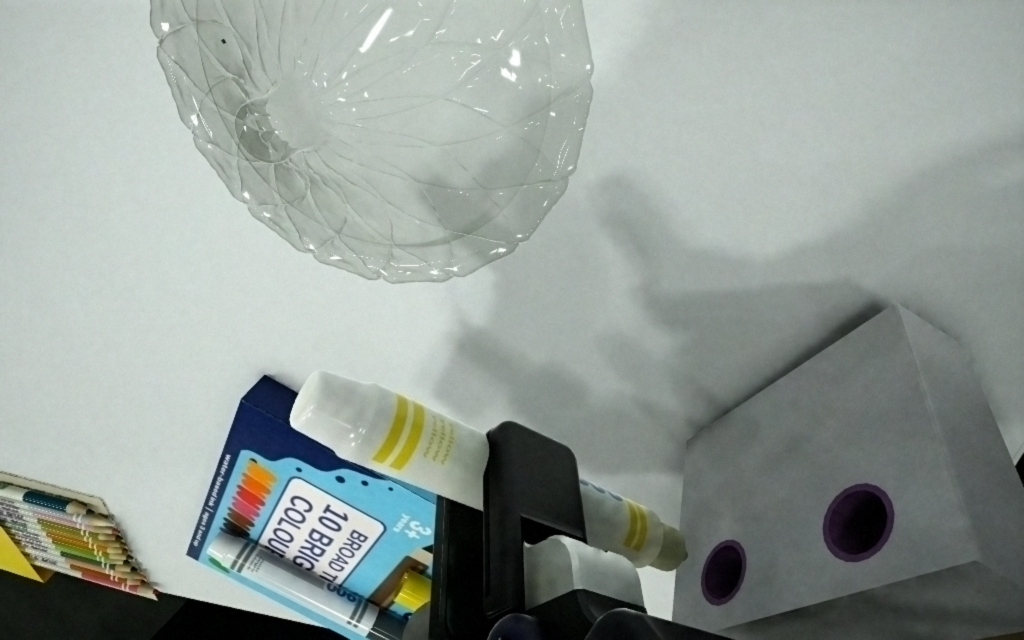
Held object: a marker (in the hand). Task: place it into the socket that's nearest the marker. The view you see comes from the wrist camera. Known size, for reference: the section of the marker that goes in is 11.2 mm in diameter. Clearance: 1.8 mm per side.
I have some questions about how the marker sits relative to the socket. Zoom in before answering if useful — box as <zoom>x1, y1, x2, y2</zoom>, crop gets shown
<zoom>550, 370, 820, 640</zoom>
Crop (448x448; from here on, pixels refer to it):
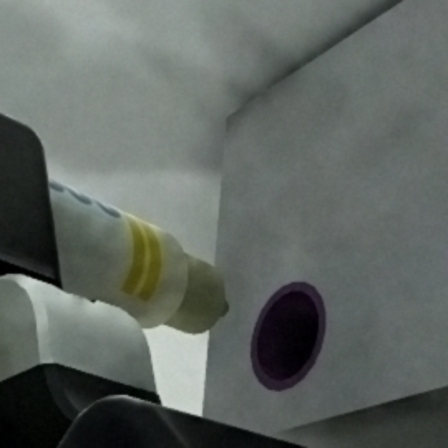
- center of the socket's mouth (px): (286,334)
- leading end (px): (224,308)
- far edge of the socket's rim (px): (262,321)
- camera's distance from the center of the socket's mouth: 17.9 cm
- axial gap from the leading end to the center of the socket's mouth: 12.4 mm
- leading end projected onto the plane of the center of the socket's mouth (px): (286,342)
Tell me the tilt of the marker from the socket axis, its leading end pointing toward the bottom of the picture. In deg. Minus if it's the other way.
-3.8
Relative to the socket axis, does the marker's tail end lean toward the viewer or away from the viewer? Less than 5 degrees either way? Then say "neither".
toward
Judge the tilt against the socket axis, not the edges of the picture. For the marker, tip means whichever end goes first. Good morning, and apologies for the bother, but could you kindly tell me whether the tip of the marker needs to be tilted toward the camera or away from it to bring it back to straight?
Toward
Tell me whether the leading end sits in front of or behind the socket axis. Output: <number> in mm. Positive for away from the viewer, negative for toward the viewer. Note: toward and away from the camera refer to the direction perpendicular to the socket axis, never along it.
-0.6
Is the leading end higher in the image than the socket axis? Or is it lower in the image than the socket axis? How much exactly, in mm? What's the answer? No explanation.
lower, 1.2 mm
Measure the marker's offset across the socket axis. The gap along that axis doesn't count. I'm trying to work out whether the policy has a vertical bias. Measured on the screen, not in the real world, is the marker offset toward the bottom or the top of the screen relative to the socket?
Bottom
